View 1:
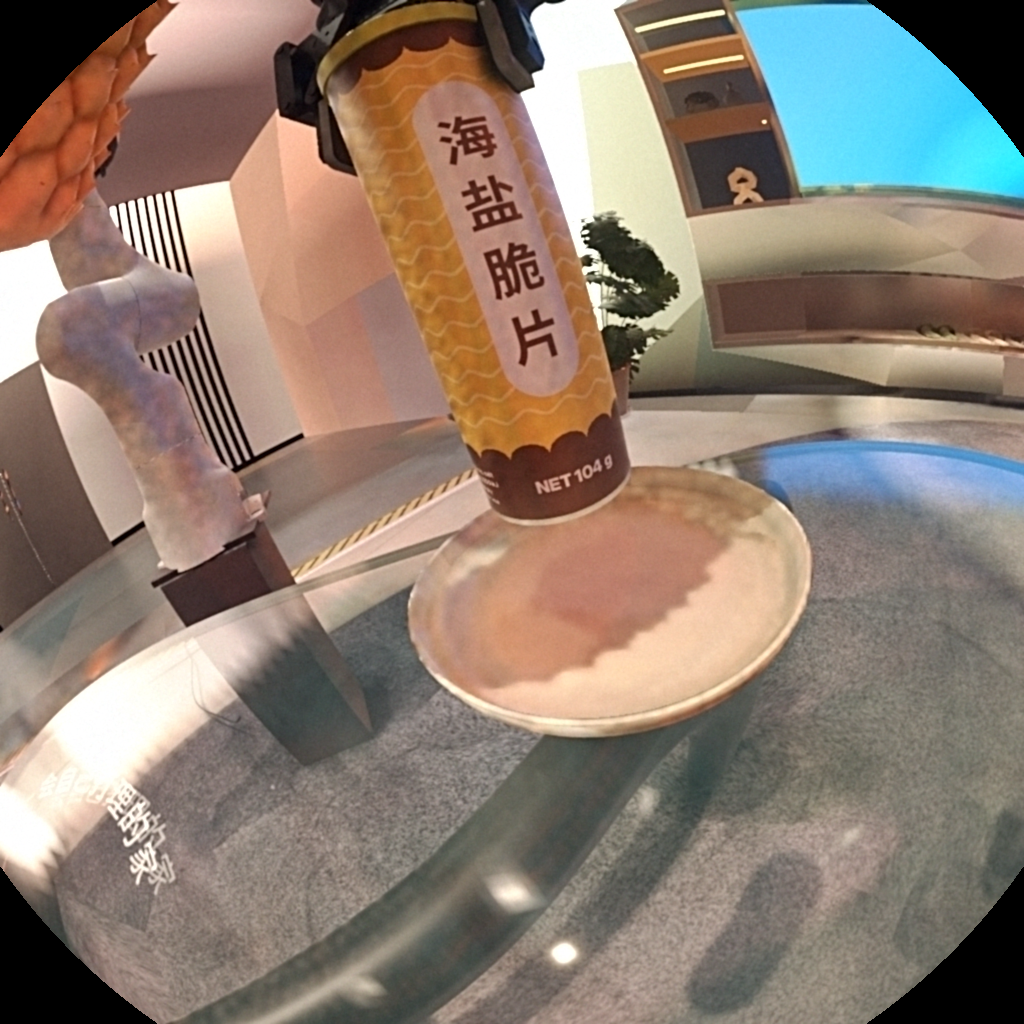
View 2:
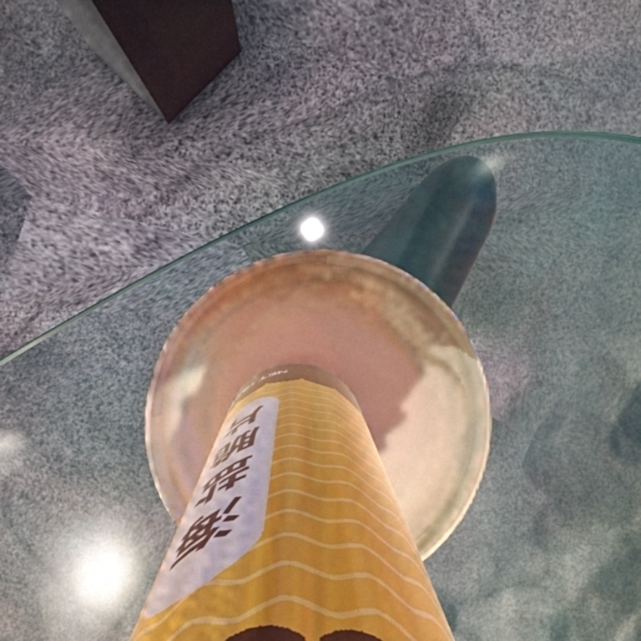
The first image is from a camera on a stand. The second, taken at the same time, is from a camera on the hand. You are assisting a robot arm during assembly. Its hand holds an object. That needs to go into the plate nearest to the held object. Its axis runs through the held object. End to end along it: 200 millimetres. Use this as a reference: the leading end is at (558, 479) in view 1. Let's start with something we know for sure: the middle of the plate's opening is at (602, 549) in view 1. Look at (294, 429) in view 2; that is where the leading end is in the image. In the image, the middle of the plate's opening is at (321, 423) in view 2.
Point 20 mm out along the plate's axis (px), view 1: (595, 513)
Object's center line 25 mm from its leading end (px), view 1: (544, 431)
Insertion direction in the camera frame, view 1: [0.26, 0.87, 0.42]
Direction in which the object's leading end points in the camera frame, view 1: [0.31, 0.79, 0.53]
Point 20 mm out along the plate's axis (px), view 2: (323, 430)
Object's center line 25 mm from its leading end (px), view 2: (294, 448)
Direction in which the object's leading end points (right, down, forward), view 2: [-0.05, -0.13, 0.99]
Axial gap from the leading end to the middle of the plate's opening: 36.8 mm
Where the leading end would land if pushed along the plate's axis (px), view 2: (294, 416)
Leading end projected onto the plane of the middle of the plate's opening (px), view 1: (574, 546)
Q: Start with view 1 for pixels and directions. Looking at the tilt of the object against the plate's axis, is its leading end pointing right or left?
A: Right
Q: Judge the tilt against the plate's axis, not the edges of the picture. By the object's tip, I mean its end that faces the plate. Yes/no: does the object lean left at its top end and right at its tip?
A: yes
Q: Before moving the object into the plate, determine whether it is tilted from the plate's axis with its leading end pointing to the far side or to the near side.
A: Far side
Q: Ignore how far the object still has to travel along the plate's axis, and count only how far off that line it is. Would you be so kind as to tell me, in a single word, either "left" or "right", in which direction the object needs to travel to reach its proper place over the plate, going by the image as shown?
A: right
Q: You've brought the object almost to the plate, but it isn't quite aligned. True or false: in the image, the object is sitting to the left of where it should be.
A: True
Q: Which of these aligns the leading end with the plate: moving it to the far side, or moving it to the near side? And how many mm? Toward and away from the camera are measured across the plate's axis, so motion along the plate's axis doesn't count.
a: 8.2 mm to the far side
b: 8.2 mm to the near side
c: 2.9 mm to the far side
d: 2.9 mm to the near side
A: b
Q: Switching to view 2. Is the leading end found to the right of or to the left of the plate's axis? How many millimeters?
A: Left, 15.1 mm
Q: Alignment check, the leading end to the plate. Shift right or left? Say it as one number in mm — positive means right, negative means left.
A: 15.1
